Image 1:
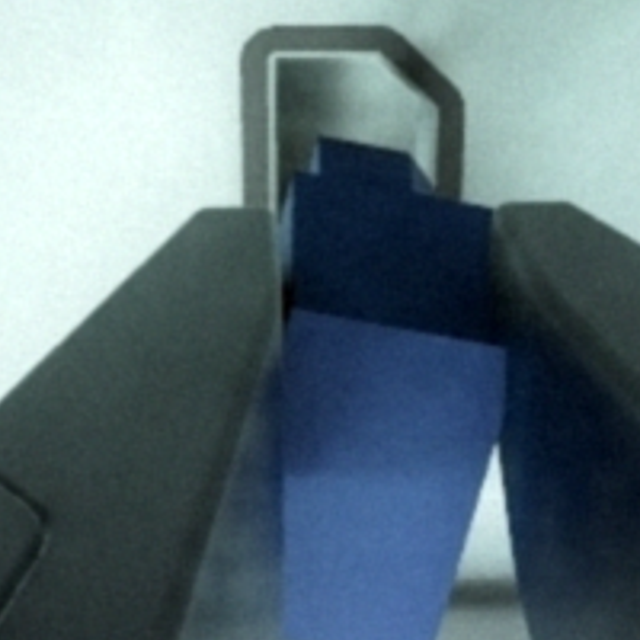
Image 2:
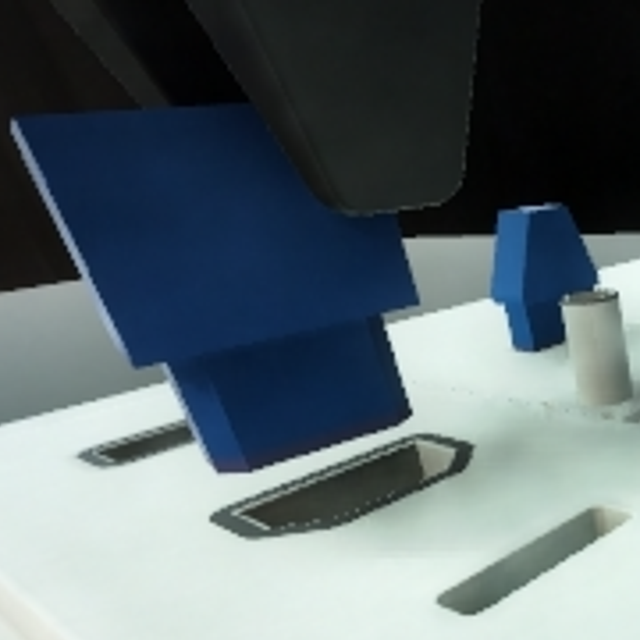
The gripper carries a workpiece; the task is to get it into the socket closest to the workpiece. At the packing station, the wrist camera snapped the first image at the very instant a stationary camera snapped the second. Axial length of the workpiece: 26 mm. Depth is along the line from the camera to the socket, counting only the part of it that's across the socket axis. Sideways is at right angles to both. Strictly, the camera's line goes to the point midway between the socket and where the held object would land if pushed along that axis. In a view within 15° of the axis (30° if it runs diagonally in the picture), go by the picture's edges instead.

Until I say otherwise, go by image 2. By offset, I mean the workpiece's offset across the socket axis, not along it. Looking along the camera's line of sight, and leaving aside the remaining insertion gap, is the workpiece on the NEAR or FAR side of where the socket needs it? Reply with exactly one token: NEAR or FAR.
NEAR
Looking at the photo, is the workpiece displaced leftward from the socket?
Yes
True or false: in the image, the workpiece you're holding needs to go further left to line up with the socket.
False
